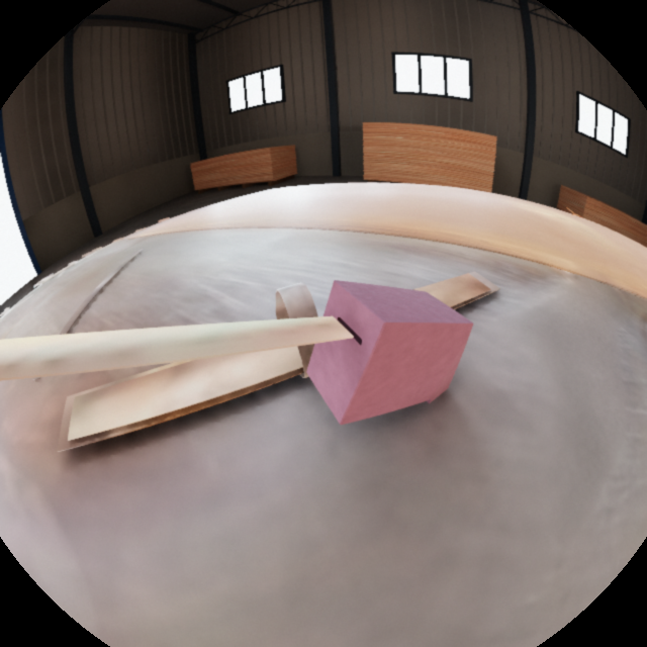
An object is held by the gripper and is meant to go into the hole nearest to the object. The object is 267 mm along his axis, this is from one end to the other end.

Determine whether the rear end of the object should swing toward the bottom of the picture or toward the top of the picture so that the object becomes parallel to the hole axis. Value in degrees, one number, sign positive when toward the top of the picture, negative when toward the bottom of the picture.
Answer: 5
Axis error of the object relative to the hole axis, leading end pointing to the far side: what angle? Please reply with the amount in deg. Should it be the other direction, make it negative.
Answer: -3
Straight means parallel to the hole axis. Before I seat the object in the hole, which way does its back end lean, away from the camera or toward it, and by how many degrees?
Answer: Away from the camera, by 3 degrees.
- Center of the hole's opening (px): (349, 329)
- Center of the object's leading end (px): (342, 326)
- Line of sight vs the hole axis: 54°
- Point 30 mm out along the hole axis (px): (254, 330)
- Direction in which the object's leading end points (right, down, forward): [0.88, -0.08, 0.47]
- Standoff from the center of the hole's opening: 3.4 mm
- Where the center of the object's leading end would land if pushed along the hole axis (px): (351, 326)
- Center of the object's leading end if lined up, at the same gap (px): (340, 329)
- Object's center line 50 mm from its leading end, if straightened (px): (162, 326)
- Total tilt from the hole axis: 5°
